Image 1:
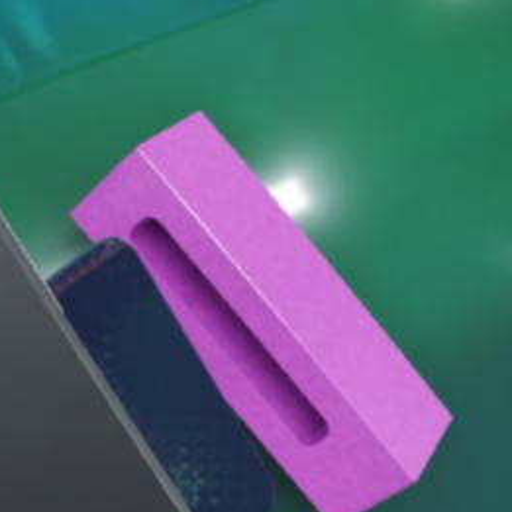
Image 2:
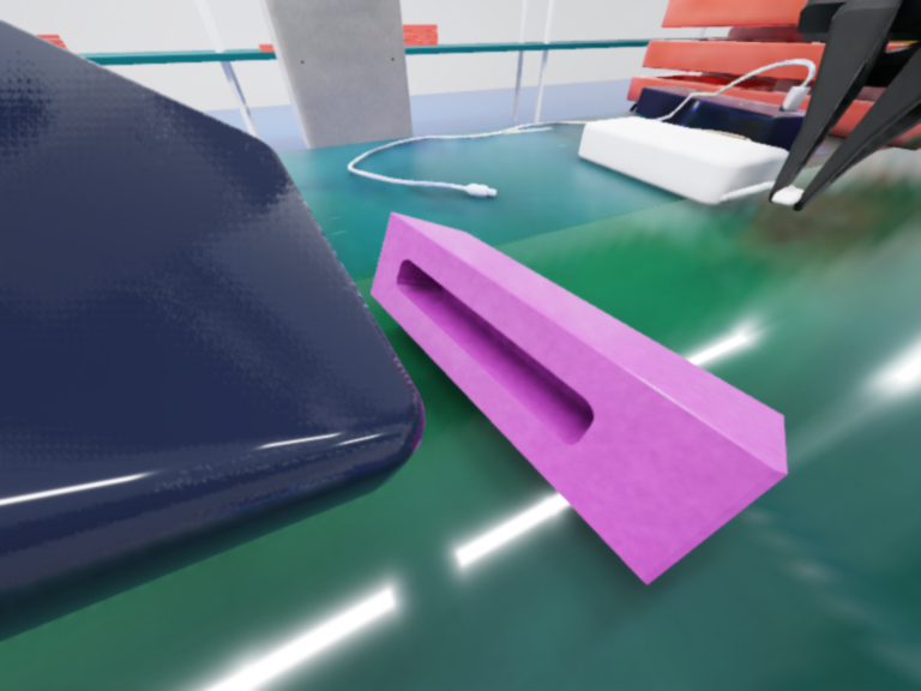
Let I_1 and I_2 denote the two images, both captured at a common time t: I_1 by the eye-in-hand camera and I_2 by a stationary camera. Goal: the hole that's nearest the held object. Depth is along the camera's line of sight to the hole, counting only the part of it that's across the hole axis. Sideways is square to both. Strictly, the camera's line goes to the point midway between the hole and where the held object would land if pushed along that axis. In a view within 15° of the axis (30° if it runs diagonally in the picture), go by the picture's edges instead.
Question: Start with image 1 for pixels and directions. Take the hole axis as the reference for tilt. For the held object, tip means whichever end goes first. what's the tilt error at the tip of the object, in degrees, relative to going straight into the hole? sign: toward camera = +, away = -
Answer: -6°
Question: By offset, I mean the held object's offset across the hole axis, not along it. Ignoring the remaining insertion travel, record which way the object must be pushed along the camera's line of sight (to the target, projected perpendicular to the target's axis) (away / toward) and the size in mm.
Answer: Away, 14 mm
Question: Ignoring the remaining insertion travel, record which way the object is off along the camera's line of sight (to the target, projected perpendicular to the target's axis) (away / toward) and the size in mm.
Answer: Toward, 14 mm
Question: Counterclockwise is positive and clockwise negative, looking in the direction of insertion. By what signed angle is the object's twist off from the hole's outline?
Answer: -12°
